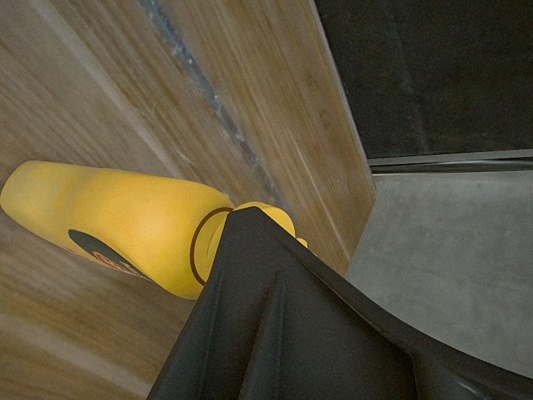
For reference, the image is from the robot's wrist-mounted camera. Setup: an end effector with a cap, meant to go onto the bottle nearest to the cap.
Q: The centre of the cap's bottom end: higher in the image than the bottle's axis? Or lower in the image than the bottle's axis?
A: higher
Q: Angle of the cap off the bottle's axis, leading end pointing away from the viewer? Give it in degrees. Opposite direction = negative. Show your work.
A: If it were straight, the cap would be seen about 51° from end-on
It's seen about 50° from end-on
Its tail end leans 51 - 50 = 1° toward the viewer, so its leading end points away from the viewer
So: 1
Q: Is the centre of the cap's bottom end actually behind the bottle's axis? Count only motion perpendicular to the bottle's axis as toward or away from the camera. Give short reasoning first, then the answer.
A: Leading end at (245, 249), bottle at (233, 250)
Gap along the axis ≈ 20.2 mm
Pushed straight on, it lands at (211, 241)
Its miss has a component of 24.1 px toward the viewer
Scale that way ≈ 1.49 px/mm
Offset = 24.1 / 1.49 = 16.2 mm
So: no
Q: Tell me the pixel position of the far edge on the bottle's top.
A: (256, 256)
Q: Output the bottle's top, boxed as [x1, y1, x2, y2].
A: [205, 213, 257, 288]
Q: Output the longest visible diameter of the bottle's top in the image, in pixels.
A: 77
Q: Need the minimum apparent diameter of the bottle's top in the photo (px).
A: 50
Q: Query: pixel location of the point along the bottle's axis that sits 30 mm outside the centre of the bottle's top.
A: (285, 263)
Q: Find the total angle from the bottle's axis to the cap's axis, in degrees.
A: 9
